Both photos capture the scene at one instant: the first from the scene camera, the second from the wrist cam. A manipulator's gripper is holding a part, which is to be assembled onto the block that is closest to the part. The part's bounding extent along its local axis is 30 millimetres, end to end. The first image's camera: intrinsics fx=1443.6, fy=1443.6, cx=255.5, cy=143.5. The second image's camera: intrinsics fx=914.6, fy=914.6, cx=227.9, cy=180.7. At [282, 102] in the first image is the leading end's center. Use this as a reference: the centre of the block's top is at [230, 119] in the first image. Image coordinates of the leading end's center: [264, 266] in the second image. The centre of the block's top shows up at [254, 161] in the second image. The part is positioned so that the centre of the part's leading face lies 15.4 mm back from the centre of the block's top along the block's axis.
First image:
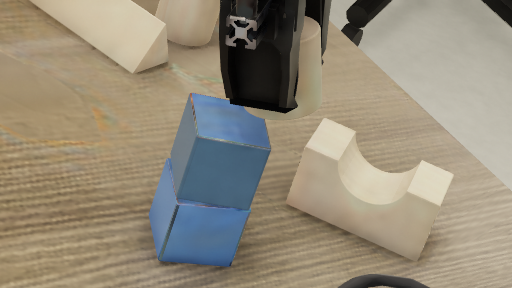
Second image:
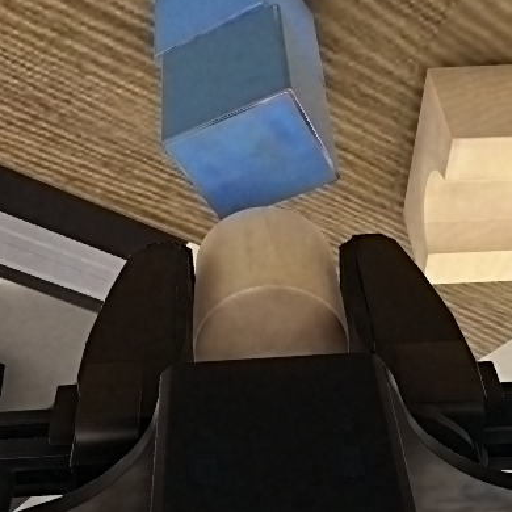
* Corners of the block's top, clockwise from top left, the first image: [189, 91], [262, 105], [272, 149], [195, 135]
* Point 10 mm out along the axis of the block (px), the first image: [237, 98]
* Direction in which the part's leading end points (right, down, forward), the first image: [0.05, 0.88, 0.48]
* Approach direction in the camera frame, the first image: [-0.29, 0.80, 0.52]
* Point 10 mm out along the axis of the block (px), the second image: [257, 196]
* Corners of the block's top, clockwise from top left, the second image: [157, 143], [290, 88], [345, 179], [223, 225]
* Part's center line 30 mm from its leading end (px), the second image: [271, 353]
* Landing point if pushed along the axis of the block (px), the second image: [259, 212]
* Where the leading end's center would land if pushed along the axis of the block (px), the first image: [270, 136]
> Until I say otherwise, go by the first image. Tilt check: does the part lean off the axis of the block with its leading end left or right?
Right
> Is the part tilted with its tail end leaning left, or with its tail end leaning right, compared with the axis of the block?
Left
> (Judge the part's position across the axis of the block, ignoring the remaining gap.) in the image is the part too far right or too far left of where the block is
too far right
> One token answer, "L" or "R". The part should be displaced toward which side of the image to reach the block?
L
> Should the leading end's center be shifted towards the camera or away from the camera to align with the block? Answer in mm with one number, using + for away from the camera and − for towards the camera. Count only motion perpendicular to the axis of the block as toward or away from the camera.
1.3
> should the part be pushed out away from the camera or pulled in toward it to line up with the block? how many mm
pushed out away from the camera, 1.3 mm
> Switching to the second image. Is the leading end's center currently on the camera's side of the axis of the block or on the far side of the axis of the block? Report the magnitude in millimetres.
Far side, 16.2 mm
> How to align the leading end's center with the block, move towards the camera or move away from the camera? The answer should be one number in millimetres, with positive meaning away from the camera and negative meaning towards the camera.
-16.2
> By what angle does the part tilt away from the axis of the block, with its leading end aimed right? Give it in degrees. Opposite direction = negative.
0
